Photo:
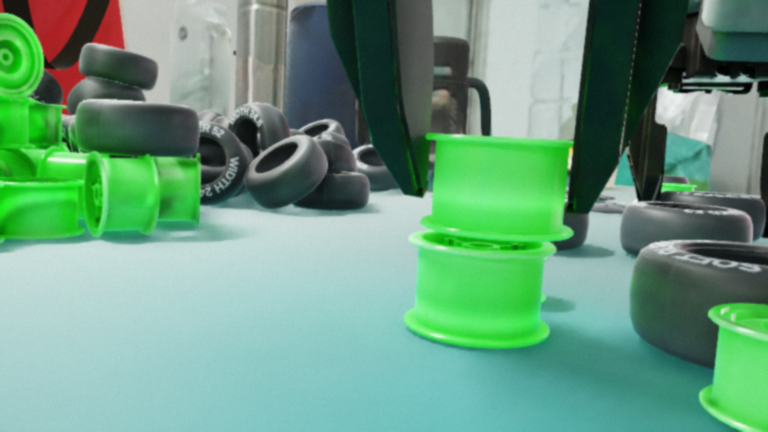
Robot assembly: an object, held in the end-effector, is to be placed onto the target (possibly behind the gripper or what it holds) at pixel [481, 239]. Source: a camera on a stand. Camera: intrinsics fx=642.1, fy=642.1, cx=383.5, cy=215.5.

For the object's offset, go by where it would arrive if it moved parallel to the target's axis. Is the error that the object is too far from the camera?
No
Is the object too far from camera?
No
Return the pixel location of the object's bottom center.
(495, 229)
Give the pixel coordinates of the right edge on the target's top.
(557, 245)
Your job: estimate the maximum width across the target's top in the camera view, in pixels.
148 px
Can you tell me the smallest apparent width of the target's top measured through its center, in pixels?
21 px
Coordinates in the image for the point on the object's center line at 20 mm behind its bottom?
(501, 140)
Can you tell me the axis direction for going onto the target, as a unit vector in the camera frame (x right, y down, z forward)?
[-0.05, 0.99, 0.11]
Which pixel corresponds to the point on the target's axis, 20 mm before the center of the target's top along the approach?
(487, 153)
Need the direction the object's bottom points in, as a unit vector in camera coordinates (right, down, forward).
[-0.05, 0.99, 0.13]
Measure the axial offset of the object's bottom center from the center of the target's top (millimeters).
3.1 mm
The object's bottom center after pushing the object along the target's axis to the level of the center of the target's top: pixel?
(494, 242)
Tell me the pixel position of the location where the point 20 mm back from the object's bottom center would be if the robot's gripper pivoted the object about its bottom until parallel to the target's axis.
(501, 140)
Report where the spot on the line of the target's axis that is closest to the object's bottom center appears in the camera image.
(482, 226)
